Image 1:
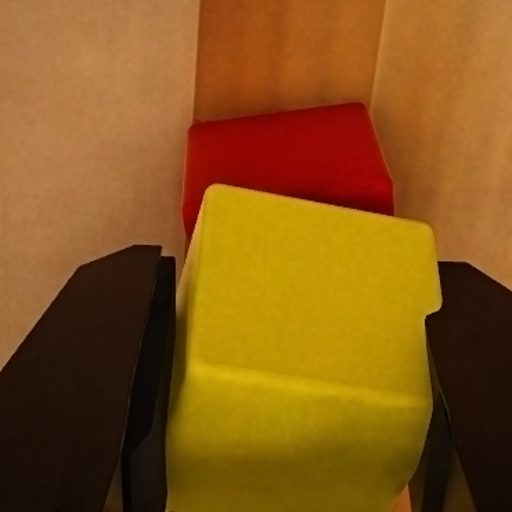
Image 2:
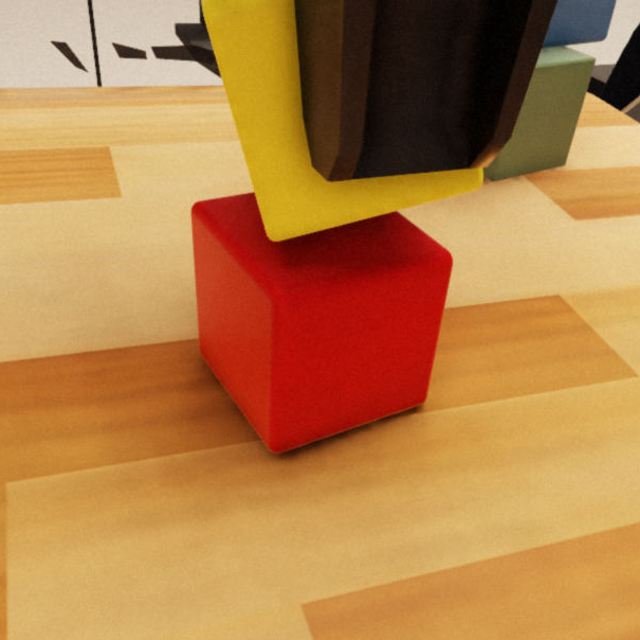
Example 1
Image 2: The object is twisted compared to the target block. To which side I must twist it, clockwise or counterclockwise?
Counterclockwise

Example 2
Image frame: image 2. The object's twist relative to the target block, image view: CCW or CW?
CW

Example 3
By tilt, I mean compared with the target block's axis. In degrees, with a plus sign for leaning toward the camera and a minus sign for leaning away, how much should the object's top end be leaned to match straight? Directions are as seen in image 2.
-3°

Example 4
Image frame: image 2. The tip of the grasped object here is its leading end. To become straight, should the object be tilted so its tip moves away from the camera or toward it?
It should be tilted so its tip moves toward the camera.

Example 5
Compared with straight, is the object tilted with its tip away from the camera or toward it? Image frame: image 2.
It's tilted with its tip away from the camera.

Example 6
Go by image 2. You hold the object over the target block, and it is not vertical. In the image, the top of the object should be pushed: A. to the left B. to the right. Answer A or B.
B

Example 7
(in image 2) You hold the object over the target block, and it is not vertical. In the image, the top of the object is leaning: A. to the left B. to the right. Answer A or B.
A

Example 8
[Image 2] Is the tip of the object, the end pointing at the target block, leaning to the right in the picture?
Yes

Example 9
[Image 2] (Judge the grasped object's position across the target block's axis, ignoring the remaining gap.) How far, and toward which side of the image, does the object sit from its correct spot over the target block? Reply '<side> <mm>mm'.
right 4.8mm

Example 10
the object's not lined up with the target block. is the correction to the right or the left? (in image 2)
to the left

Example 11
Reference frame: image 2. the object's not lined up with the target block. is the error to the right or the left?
to the right

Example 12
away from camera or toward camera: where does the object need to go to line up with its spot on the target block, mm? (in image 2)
toward camera, 3.8 mm
